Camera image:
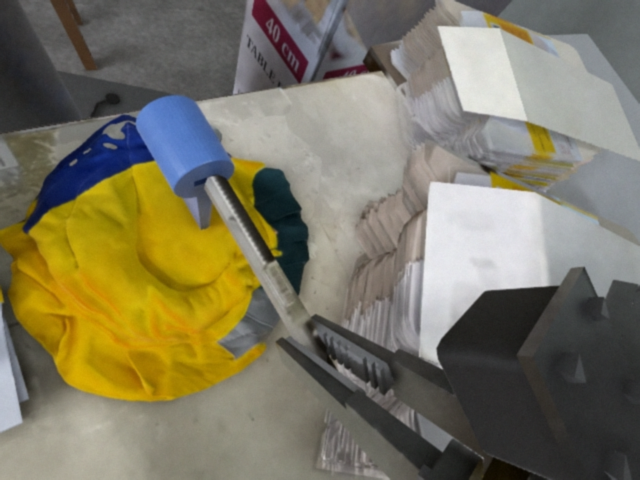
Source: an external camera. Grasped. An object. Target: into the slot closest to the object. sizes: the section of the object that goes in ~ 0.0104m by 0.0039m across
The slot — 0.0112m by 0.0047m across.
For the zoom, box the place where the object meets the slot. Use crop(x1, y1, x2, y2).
crop(170, 150, 270, 250)
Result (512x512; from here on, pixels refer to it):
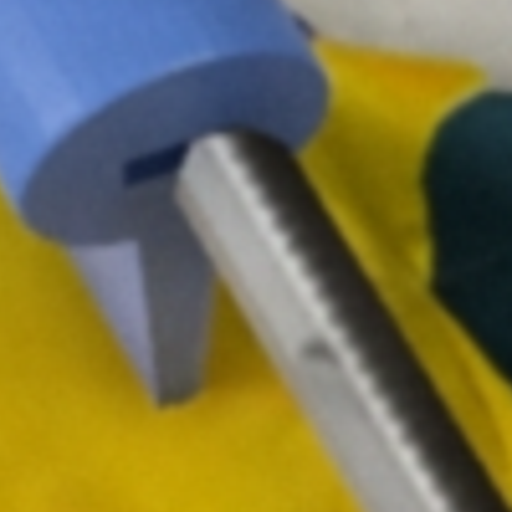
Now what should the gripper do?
Tilt the object's back end 3.0° farther from the camera, pivoting on its leading end. Turn it 8.3° counterclockwise, as seen from its back end. Move the object 3.0 mm left. Then guide it straight in.
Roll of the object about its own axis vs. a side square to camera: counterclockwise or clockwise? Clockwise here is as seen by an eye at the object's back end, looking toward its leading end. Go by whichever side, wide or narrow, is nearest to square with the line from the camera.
Clockwise
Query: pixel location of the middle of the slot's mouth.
(183, 154)
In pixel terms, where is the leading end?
(217, 146)
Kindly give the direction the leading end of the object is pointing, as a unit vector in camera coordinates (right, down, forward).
[-0.53, -0.83, 0.14]
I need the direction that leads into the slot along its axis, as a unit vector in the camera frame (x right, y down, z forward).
[-0.53, -0.85, 0.09]
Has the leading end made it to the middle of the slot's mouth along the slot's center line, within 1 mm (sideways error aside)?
Yes
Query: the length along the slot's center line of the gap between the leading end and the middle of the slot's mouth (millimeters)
0.8 mm
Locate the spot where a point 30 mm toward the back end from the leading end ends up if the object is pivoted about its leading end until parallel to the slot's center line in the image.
(384, 423)
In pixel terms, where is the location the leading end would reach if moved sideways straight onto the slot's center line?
(188, 162)
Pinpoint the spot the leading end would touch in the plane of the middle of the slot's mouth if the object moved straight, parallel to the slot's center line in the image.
(213, 138)
